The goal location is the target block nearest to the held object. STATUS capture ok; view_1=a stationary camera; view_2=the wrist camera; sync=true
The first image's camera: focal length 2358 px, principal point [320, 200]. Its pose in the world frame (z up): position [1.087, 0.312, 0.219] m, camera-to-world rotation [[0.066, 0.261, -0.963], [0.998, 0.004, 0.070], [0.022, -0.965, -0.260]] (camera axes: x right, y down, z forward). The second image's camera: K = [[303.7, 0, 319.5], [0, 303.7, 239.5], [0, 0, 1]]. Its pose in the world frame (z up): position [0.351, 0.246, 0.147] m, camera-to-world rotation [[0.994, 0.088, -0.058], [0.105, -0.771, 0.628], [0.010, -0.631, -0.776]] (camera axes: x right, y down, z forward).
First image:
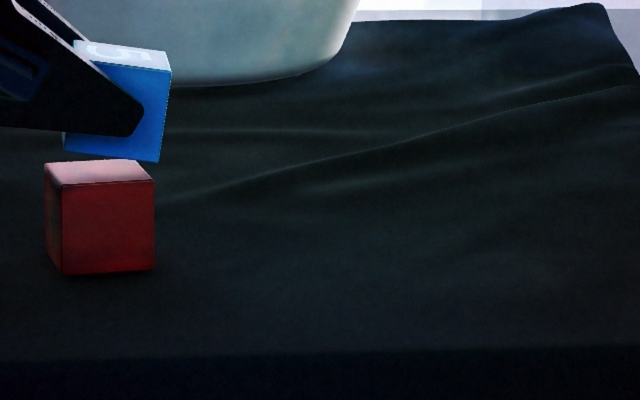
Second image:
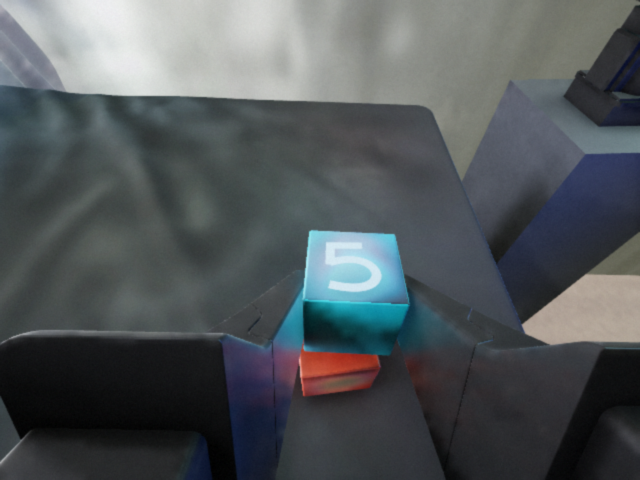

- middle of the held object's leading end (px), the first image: [108, 146]
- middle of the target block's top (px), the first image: [98, 170]
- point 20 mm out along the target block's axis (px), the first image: [98, 109]
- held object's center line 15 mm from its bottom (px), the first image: [115, 100]
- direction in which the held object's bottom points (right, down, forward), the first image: [-0.16, 0.95, 0.25]
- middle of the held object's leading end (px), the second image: [346, 316]
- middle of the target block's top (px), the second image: [335, 333]
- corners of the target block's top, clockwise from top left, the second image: [294, 303], [364, 295], [382, 368], [300, 378]
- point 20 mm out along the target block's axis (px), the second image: [338, 310]
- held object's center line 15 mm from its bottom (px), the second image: [349, 292]
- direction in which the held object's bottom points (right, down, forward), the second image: [-0.03, 0.73, 0.68]
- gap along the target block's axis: 9.0 mm
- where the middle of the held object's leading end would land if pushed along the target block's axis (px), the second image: [344, 326]
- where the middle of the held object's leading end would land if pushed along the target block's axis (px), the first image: [108, 173]
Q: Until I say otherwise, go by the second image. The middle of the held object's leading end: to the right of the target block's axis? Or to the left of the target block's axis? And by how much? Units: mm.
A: right, 3.1 mm
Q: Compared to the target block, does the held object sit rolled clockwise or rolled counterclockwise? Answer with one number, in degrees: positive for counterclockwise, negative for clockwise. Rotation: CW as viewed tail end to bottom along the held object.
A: -9
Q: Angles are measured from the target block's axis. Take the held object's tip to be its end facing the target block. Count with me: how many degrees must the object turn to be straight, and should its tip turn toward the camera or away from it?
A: 8 degrees, away from the camera.
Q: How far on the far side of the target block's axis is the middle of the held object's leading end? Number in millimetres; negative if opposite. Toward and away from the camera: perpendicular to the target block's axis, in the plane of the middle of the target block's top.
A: 3.7
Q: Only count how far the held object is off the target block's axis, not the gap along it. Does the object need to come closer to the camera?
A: Yes.
